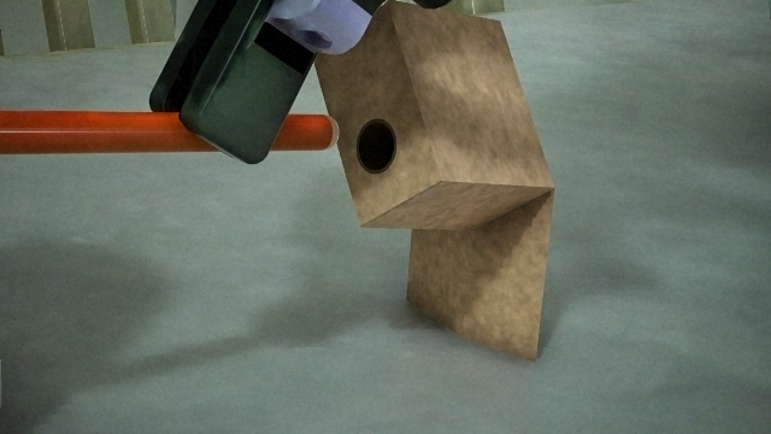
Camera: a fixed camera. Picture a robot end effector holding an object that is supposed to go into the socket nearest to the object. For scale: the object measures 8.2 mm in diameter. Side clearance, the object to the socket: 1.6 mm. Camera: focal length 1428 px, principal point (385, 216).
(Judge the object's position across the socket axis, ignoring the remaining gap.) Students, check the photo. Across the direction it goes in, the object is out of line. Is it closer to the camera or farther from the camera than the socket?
Closer

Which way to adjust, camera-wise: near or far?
Far.

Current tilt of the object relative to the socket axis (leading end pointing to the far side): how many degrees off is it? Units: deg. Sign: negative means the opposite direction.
-1.4
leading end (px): (328, 132)
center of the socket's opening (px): (376, 146)
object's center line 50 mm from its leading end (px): (147, 132)

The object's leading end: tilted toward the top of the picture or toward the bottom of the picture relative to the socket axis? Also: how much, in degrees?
up, 3.8 deg

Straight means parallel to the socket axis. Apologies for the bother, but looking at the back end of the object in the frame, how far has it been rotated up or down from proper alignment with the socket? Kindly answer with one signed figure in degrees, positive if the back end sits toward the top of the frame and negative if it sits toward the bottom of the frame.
-3.8°
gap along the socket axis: 16.7 mm
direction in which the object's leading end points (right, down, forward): [0.70, -0.04, 0.71]
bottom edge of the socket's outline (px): (374, 170)
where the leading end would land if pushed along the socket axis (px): (379, 137)
